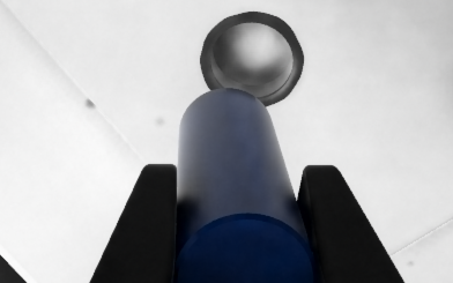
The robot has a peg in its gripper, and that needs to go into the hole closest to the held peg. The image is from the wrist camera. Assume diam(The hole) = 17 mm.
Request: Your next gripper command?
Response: Tilt the peg's tail end 5 degrees to the left and 8 degrees away from the viewer, pivoting on its leading end. Shift the peg 3.5 mm to the right and 0.8 mm toward the viewer. Then guide it straight in.

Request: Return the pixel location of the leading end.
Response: [226, 132]

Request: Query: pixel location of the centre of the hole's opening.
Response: [251, 61]

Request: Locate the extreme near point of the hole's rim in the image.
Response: [255, 22]

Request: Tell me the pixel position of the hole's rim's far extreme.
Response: [247, 99]

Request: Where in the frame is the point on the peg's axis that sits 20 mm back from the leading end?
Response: [232, 178]

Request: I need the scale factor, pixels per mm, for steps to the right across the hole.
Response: 4.8

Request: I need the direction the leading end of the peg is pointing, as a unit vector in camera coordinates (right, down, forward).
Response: [-0.05, -0.18, 0.98]

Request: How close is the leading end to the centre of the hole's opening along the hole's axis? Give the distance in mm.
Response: 31.4 mm

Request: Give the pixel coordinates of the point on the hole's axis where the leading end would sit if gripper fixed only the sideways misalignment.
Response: [247, 130]

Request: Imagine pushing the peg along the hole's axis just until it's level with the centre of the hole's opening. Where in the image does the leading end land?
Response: [234, 63]
